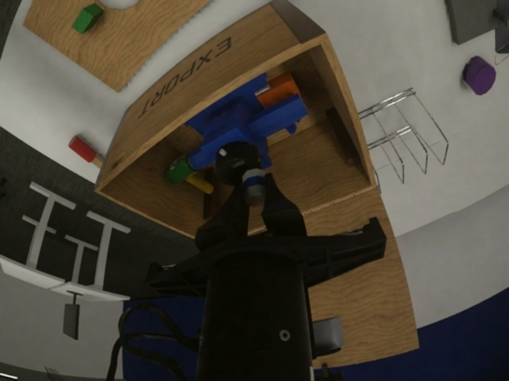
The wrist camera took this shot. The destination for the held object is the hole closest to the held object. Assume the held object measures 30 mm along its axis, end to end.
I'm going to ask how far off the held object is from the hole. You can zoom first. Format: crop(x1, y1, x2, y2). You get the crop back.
crop(190, 120, 310, 240)
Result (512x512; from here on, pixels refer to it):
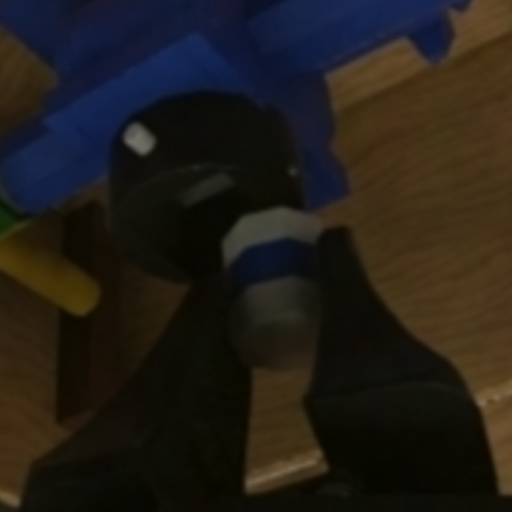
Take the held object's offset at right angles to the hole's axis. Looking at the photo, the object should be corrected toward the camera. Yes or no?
No
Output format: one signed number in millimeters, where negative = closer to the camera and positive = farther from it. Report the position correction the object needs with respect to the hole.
3.9
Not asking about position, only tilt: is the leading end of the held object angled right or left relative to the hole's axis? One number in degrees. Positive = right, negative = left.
0
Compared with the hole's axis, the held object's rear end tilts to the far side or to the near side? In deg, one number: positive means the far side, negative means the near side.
0
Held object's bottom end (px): (275, 234)
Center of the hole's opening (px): (208, 230)
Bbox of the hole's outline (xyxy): [118, 170, 295, 283]
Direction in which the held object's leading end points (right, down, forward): [-0.09, -0.82, 0.56]
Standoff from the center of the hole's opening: 5.7 mm
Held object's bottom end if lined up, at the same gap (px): (209, 250)
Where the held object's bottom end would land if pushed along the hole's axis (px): (273, 214)
